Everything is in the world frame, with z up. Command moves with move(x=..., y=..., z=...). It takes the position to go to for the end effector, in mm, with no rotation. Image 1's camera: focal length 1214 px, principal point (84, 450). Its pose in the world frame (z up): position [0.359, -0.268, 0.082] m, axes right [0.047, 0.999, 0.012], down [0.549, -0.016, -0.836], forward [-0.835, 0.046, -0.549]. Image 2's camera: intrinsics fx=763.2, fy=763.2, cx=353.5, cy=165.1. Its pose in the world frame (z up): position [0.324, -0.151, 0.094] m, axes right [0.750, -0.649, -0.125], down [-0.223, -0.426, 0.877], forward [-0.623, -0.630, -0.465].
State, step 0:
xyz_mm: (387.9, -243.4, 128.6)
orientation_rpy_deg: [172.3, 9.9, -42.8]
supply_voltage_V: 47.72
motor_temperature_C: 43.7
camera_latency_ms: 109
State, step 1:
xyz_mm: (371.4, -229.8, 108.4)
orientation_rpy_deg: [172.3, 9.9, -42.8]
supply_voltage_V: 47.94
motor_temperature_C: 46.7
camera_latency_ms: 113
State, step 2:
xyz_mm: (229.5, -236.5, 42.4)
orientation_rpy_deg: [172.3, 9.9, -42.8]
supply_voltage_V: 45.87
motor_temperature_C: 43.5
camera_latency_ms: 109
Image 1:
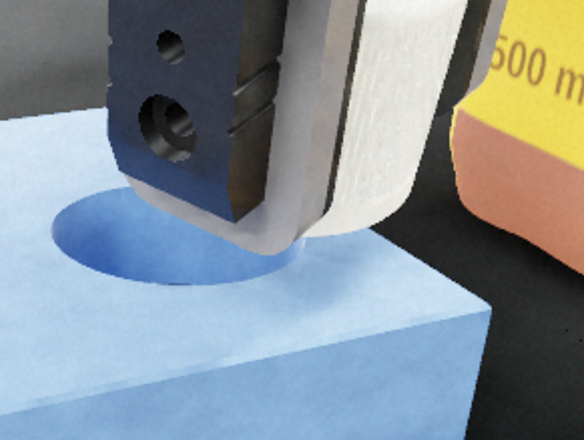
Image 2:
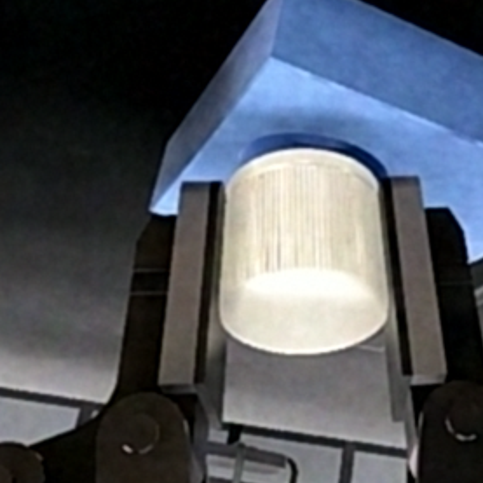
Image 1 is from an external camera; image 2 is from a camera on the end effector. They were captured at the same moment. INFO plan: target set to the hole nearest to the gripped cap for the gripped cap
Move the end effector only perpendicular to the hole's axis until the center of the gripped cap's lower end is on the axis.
move(x=219.5, y=-247.1, z=42.4)

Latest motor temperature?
43.5 C

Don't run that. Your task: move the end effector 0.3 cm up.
move(x=229.5, y=-236.5, z=45.4)
